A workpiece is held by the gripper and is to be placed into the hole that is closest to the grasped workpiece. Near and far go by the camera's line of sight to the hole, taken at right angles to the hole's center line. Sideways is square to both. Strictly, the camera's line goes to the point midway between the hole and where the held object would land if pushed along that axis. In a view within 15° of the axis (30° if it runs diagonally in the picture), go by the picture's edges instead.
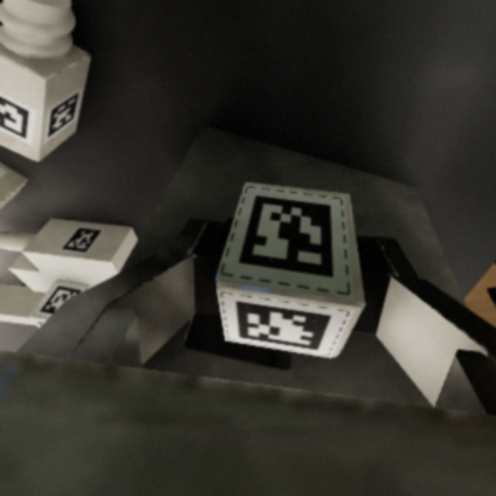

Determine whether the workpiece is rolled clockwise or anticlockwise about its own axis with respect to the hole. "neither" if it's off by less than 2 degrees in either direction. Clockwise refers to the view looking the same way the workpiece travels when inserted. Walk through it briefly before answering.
Across its leading end, its midline runs from (236, 284) to (335, 299)
Matched to the hole, that would run from (236, 285) to (335, 298)
So it's rolled about 1° clockwise
Final answer: neither
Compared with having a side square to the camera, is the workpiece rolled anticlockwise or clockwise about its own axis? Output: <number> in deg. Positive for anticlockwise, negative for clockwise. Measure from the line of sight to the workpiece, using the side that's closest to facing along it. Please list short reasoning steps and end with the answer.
Across its leading end, its midline runs from (236, 284) to (335, 299)
Square to the camera, that would run from (236, 282) to (335, 302)
So it's rolled about 3° anticlockwise
Final answer: 3
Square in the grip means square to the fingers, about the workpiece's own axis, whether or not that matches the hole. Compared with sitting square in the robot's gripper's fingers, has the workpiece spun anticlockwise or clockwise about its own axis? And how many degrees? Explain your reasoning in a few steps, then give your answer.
Across its leading end, its midline runs from (236, 284) to (335, 299)
Square in the fingers, that would run from (235, 286) to (335, 297)
So it's rolled about 2° clockwise
Final answer: 2 degrees clockwise
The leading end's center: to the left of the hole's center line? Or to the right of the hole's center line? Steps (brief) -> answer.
Leading end at (285, 292), hole at (247, 300)
Gap along the axis ≈ 11.6 mm
Pushed straight in, it lands at (274, 307)
Its miss has a component of 26.8 px to the right
Scale that way ≈ 3.2 px/mm
Offset = 26.8 / 3.2 = 8.4 mm
Final answer: right
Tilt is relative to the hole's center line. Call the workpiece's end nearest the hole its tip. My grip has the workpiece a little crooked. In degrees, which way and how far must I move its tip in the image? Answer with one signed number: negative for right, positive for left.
13°
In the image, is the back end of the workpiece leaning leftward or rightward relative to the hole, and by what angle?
Leftward, 13°
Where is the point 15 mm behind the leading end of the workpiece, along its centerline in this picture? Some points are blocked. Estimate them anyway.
(288, 264)
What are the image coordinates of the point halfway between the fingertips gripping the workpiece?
(287, 247)
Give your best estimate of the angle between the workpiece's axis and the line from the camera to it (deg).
26
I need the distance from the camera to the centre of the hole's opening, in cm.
10.1 cm
